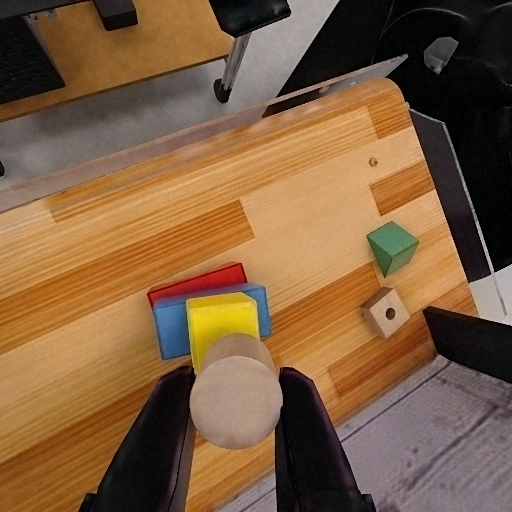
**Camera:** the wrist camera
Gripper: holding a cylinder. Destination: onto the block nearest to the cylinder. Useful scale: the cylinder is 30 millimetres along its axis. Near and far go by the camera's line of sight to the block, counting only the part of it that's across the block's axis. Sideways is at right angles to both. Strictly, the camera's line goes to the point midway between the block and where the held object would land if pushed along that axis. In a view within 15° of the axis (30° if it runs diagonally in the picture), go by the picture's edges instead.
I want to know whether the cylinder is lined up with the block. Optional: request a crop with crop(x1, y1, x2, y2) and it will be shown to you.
crop(110, 250, 330, 470)
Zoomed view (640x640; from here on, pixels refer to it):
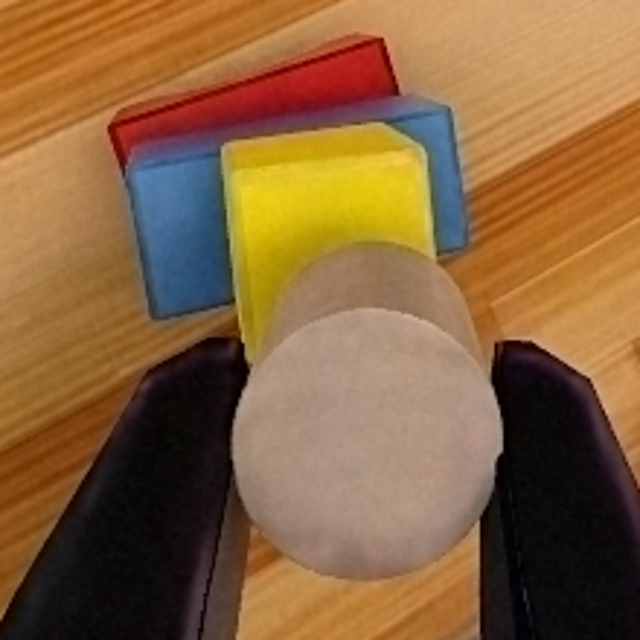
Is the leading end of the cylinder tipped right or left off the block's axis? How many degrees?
right, 10°
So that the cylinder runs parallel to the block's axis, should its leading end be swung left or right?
left
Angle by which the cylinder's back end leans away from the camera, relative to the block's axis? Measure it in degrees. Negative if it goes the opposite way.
-8
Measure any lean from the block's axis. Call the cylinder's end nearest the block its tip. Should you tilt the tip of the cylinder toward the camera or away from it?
toward
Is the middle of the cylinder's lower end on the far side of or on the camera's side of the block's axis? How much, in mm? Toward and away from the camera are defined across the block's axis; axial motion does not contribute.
far side, 9 mm
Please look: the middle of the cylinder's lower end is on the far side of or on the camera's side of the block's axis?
far side
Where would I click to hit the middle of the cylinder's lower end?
(371, 341)
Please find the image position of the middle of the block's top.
(339, 254)
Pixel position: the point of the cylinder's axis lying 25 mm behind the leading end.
(368, 424)
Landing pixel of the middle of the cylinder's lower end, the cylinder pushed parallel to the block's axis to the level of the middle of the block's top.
(356, 314)
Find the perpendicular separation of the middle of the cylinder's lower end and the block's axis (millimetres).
10 mm
